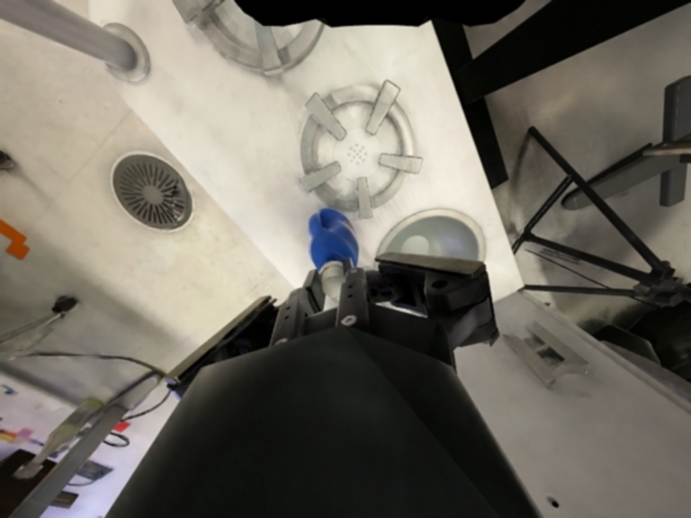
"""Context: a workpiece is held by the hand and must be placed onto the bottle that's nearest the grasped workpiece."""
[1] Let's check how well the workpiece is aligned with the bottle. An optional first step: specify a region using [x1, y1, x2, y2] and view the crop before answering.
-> [300, 220, 400, 320]
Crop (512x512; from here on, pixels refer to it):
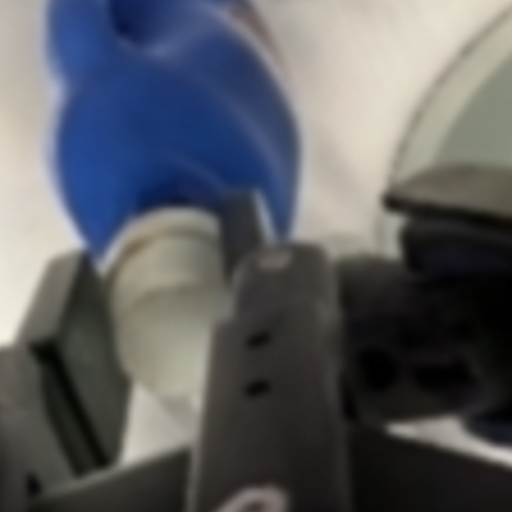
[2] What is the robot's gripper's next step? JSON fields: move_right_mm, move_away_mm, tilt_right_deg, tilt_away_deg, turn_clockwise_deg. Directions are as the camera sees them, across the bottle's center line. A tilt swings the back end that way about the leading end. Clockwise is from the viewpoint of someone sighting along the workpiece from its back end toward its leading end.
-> {"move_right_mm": -0.2, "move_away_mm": 0.6, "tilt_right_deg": 0, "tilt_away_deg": 4, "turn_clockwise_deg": 0}
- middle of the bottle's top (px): (176, 249)
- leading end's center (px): (177, 275)
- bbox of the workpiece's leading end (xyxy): [103, 205, 251, 342]
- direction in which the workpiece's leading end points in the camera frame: [-0.05, -0.35, 0.94]
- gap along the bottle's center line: 10.8 mm
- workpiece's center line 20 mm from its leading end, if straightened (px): (177, 339)
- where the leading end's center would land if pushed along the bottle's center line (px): (178, 246)
